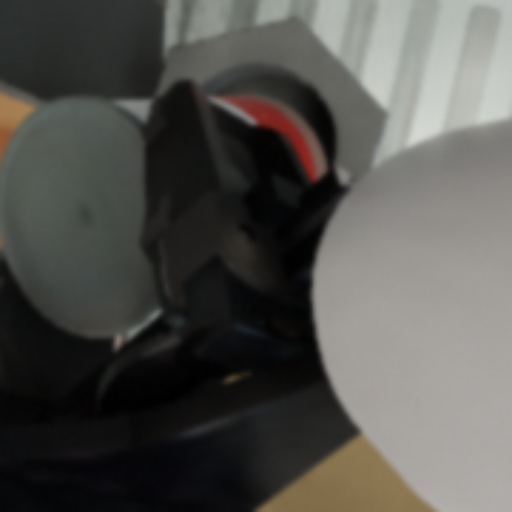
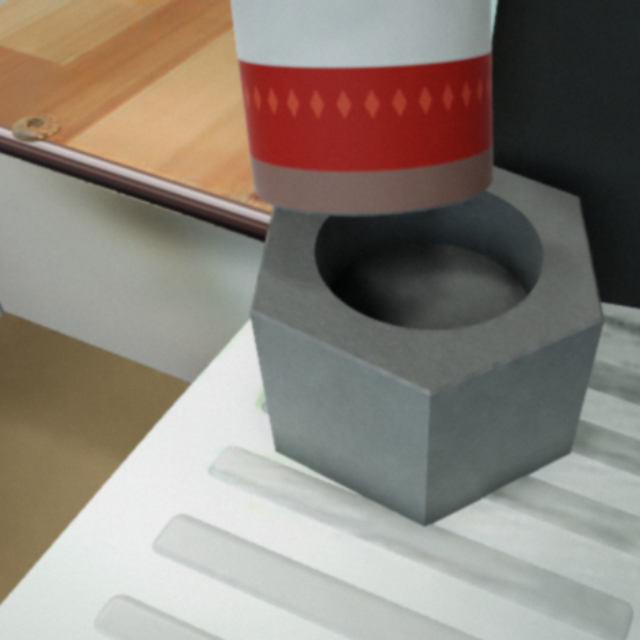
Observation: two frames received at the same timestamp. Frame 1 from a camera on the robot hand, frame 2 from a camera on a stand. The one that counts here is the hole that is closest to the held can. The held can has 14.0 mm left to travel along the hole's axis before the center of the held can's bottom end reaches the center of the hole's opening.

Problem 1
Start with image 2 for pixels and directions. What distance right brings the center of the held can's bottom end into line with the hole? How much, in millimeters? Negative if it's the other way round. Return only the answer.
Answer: +10
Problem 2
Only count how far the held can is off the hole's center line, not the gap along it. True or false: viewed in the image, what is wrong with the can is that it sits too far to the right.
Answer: False
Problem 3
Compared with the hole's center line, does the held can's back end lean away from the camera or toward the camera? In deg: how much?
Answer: away, 22°
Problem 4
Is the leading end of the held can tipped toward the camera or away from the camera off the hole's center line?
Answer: toward
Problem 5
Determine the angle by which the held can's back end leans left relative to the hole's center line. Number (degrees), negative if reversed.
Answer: +3
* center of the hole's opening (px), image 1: (254, 144)
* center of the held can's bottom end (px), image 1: (252, 179)
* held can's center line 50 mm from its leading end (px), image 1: (121, 209)
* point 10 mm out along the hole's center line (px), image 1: (248, 141)
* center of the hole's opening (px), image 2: (430, 247)
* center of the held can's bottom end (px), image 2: (375, 184)
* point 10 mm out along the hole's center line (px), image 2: (431, 205)
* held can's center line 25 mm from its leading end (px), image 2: (365, 32)
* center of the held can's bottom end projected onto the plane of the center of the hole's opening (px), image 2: (377, 245)
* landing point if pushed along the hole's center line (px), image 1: (261, 181)
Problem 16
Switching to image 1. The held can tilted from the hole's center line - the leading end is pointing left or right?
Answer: right
